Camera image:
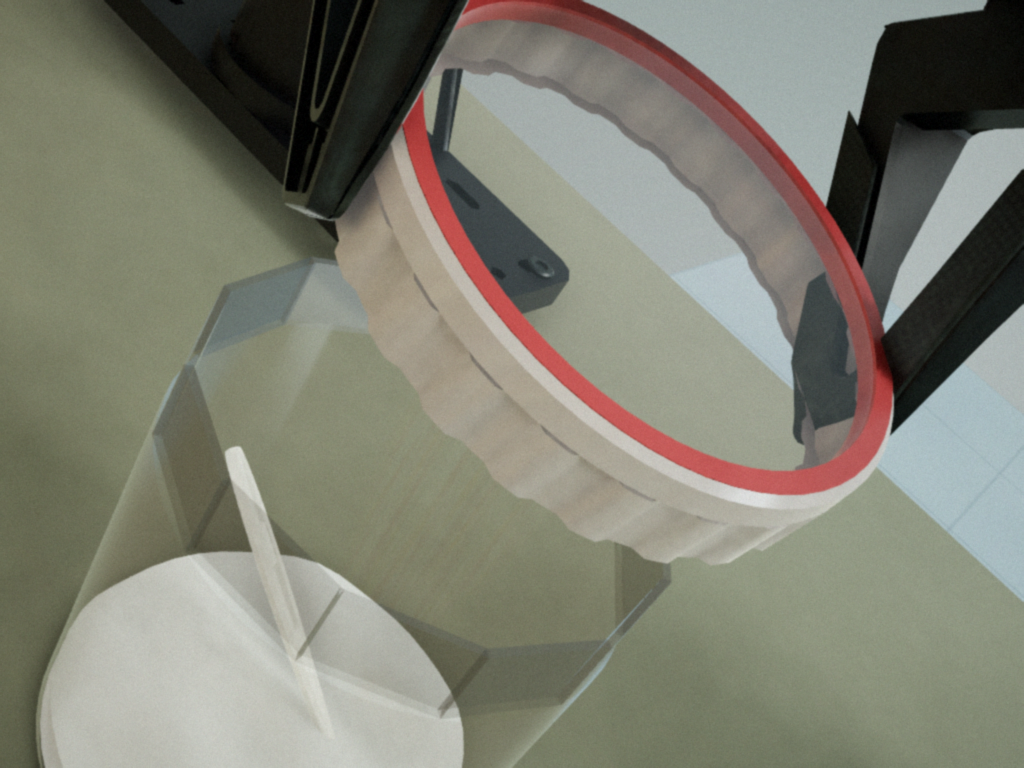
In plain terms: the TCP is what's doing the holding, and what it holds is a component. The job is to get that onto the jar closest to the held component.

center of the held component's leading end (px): [597, 286]
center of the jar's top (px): [448, 434]
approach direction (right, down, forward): [-0.47, 0.70, 0.53]
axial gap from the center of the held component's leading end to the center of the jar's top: 29 mm
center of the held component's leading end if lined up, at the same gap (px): [542, 290]
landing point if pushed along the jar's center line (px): [502, 424]

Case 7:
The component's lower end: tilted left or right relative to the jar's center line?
left

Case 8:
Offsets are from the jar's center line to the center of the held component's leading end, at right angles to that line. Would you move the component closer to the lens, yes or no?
Yes

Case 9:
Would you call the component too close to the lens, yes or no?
No

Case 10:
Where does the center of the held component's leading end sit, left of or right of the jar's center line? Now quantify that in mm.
6 mm right

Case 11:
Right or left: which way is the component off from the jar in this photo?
It's off to the right.

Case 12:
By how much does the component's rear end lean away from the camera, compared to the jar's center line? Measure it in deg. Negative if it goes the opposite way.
-9

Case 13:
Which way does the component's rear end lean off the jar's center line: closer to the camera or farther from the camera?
closer
